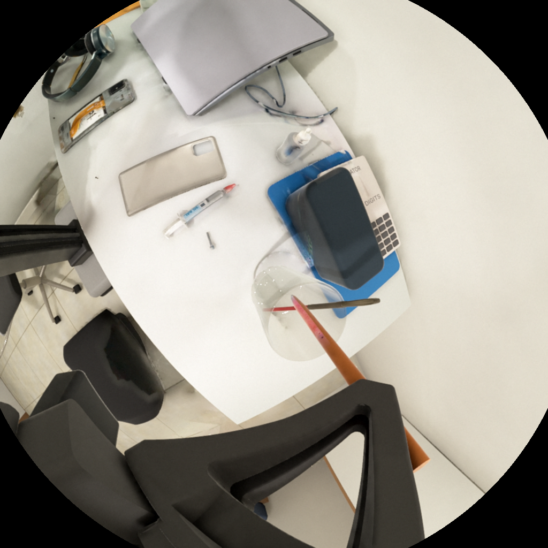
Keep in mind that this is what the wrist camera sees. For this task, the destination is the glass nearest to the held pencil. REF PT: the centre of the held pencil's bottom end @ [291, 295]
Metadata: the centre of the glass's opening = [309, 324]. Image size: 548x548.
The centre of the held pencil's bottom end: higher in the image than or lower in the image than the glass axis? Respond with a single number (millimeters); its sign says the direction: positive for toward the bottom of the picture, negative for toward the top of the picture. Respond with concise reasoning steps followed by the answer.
Leading end at [291, 295], glass at [309, 324]
Gap along the axis ≈ 0.3 mm
Pushed straight in, it lands at [291, 295]
Its miss has a component of 31.0 px toward the top of the picture
Scale that way ≈ 1.04 px/mm
Offset = 31.0 / 1.04 = 29.8 mm
=> -29.8
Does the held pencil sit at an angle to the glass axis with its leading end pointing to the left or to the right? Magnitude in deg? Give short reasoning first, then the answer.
Leading end at [291, 295]
50 mm back along its center line: [310, 320]
If it were straight, that would be at [315, 316]
The difference has a component of 4.5 px to the left
At about 1.41 px/mm, that's 4.5 / 1.41 = 3.2 mm
Its tail end leans asin(3.2 / 50) = 4° that way, so its leading end points to the right
=> right, 4 degrees
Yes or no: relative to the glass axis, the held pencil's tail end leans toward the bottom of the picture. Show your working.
Leading end at [291, 295]
50 mm back along its center line: [310, 320]
If it were straight, that would be at [315, 316]
The difference has a component of 3.7 px toward the bottom of the picture
At about 1.41 px/mm, that's 3.7 / 1.41 = 2.6 mm
Its tail end leans asin(2.6 / 50) = 3° that way, so its leading end points toward the top of the picture
=> yes
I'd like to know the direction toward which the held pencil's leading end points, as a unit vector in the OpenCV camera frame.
[-0.17, -0.23, 0.96]
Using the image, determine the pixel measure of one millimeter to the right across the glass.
1.0
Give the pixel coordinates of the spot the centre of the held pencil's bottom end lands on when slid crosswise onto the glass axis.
[309, 324]
